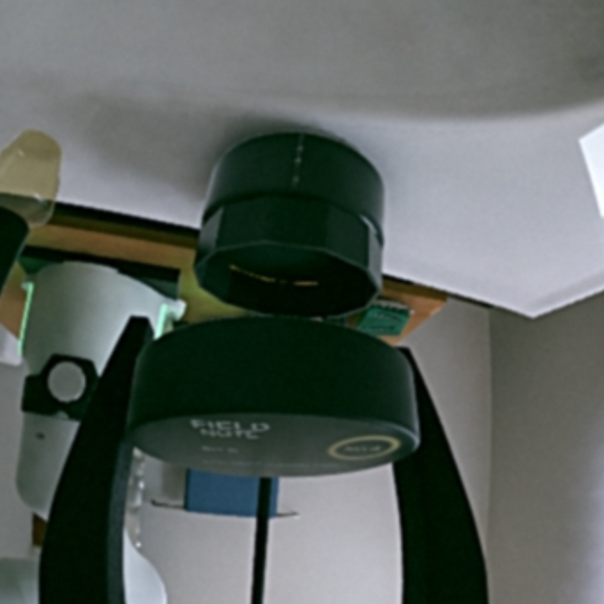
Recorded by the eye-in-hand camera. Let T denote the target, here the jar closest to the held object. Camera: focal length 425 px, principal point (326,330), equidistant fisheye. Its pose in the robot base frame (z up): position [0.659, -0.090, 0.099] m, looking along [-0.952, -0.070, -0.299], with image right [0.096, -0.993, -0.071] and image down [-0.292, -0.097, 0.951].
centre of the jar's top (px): (285,288)
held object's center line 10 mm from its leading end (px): (272,419)
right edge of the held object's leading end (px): (404,387)
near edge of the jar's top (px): (290,243)
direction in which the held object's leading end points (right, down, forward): [-0.03, -0.88, 0.48]
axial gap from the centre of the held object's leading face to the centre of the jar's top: 38.0 mm
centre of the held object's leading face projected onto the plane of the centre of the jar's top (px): (287,255)
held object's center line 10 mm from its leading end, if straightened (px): (269,420)
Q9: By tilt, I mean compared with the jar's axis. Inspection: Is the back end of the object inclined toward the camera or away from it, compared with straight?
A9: The back end is inclined 12° toward the camera.
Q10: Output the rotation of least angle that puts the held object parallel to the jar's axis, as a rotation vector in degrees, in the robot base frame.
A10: [-5, -12, 0]
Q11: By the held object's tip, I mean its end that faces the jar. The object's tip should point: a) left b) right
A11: b
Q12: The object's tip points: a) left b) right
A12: a
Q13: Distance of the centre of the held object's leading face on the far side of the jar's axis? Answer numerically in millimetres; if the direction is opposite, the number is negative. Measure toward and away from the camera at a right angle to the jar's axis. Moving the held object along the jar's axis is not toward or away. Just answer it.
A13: -25.3
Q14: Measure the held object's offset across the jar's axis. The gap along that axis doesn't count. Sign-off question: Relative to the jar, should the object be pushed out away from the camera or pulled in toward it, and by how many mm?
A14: Out away from the camera, 25.3 mm
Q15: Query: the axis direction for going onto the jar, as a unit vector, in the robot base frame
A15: [0.00, 0.00, -1.00]
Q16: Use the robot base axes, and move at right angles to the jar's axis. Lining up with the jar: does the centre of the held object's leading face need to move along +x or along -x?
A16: -x
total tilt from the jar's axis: 13°
